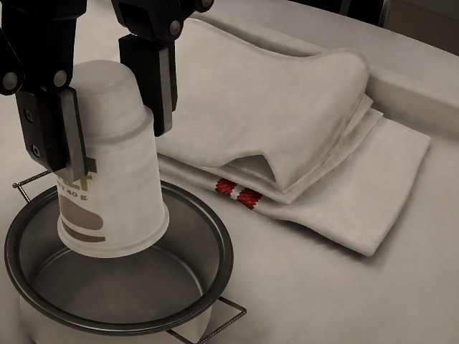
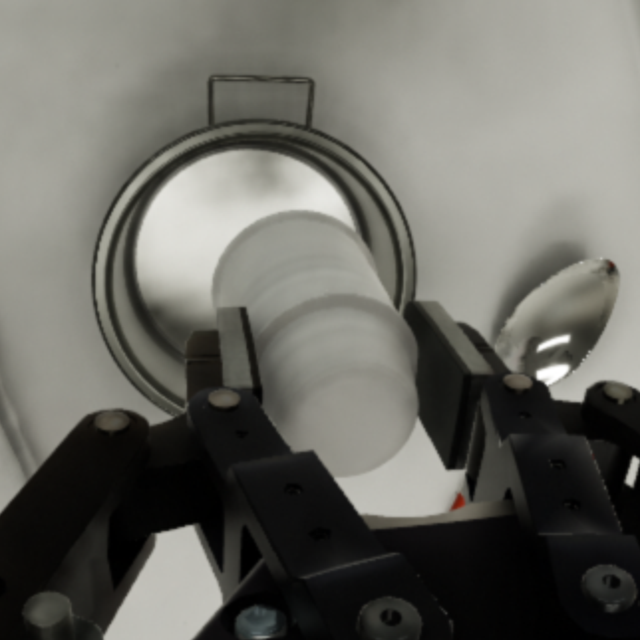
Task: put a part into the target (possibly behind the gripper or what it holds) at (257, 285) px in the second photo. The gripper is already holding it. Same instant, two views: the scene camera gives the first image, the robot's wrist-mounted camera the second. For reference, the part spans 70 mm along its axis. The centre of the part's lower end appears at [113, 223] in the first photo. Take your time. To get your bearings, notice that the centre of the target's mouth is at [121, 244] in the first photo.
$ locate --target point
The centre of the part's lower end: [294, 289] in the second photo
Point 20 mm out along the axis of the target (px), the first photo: [123, 210]
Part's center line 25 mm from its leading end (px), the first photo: [107, 173]
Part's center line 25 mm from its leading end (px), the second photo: [311, 328]
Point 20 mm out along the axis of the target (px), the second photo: [263, 301]
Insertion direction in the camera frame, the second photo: [-0.01, -0.17, 0.98]
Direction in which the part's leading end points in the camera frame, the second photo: [-0.06, -0.34, 0.94]
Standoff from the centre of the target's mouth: 20 mm
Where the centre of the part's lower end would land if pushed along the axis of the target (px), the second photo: [286, 273]
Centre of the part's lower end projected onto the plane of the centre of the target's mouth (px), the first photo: [111, 257]

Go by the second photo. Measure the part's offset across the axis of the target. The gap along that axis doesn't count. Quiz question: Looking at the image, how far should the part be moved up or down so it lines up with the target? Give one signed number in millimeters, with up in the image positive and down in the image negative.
-4 mm

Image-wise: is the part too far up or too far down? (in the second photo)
Too far up

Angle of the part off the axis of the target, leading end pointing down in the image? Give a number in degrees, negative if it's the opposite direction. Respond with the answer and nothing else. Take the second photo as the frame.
-10

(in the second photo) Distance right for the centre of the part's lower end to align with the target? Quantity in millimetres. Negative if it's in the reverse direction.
-9

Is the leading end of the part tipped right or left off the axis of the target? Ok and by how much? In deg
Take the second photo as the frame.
Left, 3°

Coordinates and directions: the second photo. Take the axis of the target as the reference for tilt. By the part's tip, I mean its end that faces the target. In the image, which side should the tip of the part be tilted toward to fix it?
Right

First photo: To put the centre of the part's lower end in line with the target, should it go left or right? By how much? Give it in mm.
Right, 4 mm

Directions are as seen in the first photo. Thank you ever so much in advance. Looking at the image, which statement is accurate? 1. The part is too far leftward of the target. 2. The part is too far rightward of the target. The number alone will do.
1
